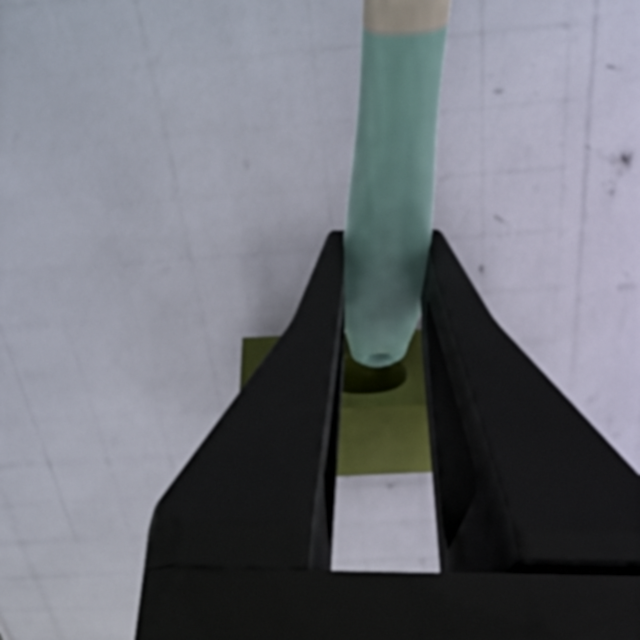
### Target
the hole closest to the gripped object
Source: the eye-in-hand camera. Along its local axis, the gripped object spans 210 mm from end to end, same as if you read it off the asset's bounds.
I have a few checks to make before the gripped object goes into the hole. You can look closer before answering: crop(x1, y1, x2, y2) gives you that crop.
crop(200, 130, 530, 460)
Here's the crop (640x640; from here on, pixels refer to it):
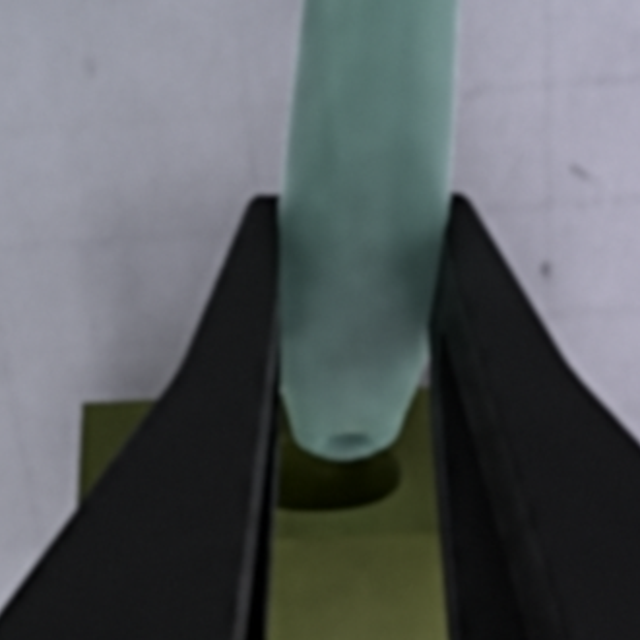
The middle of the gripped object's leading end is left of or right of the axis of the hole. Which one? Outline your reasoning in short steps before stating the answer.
Leading end at [343, 449], hole at [321, 474]
Gap along the axis ≈ 3.6 mm
Pushed straight in, it lands at [342, 463]
Its miss has a component of 20.4 px right
Scale that way ≈ 6.98 px/mm
Offset = 20.4 / 6.98 = 2.9 mm
=> right
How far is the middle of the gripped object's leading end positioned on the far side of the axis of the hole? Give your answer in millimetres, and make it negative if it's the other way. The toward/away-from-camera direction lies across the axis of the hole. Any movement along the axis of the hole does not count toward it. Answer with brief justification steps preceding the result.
Leading end at [343, 449], hole at [321, 474]
Gap along the axis ≈ 3.6 mm
Pushed straight in, it lands at [342, 463]
Its miss has a component of 12.8 px away from the camera
Scale that way ≈ 5.82 px/mm
Offset = 12.8 / 5.82 = 2.2 mm
=> 2.2
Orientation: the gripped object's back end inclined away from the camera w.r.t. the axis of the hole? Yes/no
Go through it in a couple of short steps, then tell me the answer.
If it were straight, the gripped object would be seen about 34° from end-on
It's seen about 25° from end-on
Its back end leans 34 - 25 = 9° toward the camera, so its leading end points away from the camera
=> no
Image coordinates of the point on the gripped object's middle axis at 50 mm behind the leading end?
[360, 253]
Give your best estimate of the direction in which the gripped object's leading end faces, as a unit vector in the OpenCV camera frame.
[0.04, 0.48, 0.88]
